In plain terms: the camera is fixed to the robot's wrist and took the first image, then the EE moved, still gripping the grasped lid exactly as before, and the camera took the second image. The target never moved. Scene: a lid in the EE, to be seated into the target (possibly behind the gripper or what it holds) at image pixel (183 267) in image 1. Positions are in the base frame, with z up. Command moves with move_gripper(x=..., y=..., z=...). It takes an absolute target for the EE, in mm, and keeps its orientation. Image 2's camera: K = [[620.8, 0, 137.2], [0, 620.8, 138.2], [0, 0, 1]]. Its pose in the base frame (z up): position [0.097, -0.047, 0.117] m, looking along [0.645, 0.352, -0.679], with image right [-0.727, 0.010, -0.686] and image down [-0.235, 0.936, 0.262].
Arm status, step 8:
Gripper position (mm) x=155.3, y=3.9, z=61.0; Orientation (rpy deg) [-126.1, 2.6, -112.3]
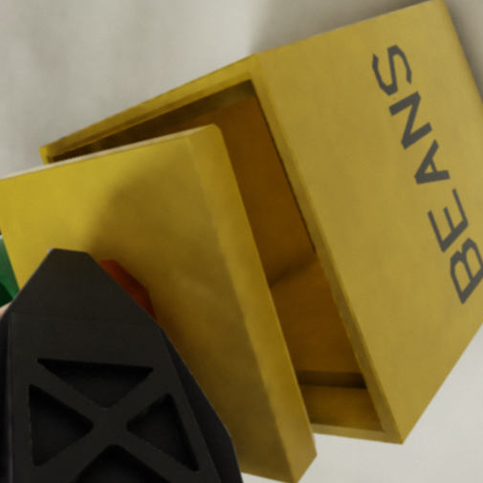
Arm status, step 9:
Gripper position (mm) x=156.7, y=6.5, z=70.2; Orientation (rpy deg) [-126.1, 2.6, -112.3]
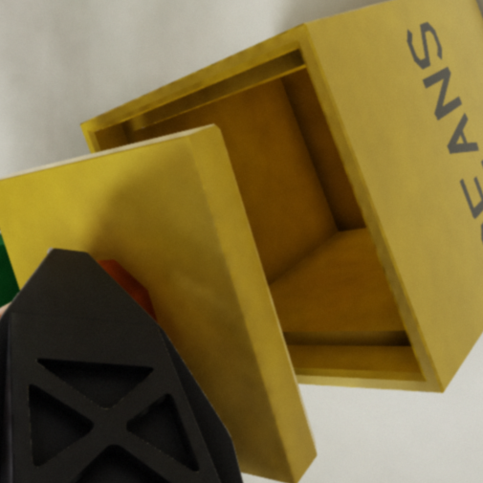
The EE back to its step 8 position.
move_gripper(x=155.3, y=3.9, z=61.0)
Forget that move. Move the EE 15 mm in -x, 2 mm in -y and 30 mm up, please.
move_gripper(x=141.7, y=4.5, z=100.2)
